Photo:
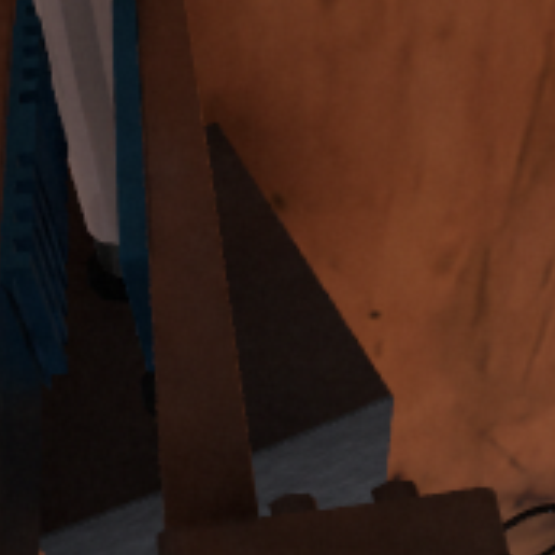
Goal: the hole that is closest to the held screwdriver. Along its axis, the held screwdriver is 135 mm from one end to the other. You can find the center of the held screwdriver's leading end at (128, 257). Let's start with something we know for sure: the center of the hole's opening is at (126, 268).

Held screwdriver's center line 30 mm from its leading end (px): (94, 95)
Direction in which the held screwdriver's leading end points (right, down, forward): [0.13, 0.78, 0.62]
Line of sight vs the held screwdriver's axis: 47.0 degrees
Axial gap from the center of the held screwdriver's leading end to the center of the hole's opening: 3 mm
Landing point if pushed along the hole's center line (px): (131, 269)
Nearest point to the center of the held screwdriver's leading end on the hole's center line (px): (124, 256)
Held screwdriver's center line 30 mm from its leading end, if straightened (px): (98, 110)
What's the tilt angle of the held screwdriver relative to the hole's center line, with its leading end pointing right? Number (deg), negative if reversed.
0.1
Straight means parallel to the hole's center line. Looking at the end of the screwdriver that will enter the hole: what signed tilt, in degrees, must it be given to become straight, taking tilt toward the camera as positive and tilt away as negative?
-6.1°
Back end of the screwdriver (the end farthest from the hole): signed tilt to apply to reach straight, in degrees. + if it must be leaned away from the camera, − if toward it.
-6.1°
